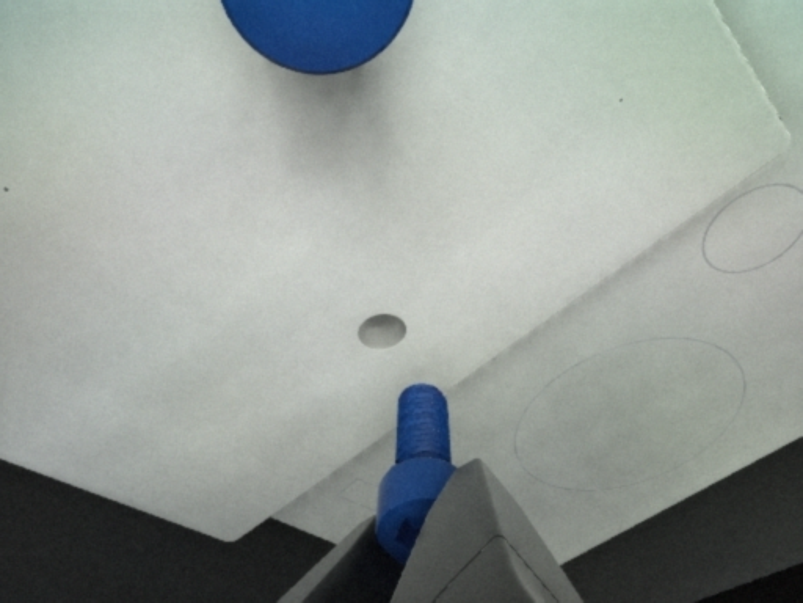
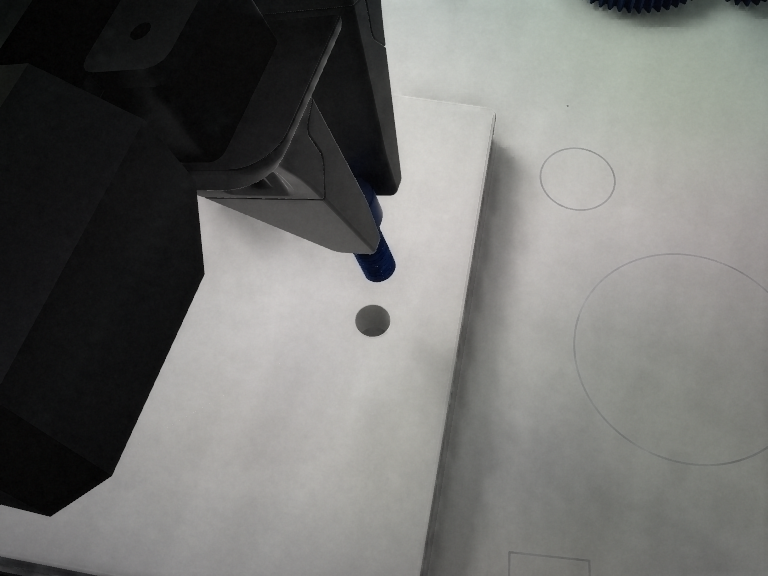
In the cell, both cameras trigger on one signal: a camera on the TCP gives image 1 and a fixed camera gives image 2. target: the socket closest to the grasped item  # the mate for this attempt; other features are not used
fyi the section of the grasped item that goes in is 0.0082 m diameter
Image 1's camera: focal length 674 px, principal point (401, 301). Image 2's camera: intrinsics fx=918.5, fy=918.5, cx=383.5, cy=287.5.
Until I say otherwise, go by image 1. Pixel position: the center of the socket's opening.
(382, 332)
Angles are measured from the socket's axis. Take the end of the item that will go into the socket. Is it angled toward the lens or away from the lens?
Away from the lens
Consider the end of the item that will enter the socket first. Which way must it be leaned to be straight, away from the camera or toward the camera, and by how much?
Toward the camera, 14°
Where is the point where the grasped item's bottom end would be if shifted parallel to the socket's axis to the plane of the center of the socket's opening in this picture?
(406, 321)
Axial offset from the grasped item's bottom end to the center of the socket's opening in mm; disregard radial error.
20.1 mm
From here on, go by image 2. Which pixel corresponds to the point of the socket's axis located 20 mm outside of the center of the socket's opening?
(370, 285)
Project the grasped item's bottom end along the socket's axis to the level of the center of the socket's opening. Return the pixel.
(381, 304)
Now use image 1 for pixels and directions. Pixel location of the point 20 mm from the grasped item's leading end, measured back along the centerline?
(425, 490)
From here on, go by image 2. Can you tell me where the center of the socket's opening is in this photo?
(372, 320)
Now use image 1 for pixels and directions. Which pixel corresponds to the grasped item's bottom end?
(422, 403)
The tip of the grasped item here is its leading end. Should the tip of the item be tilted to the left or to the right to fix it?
The tip should be tilted to the left.
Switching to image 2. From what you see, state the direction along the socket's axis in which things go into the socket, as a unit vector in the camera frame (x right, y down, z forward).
[0.01, 0.45, 0.89]
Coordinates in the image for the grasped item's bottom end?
(380, 268)
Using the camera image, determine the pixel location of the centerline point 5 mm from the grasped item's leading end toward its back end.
(374, 257)
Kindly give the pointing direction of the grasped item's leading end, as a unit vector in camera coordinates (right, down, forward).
[0.25, 0.52, 0.81]
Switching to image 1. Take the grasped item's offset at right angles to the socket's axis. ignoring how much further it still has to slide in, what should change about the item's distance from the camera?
make it farther
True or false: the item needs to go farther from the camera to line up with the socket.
True
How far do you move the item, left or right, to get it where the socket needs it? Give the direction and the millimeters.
4.8 mm left
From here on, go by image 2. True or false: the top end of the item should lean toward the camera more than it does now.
True
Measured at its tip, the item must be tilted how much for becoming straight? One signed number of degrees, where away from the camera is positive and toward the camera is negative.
+7°
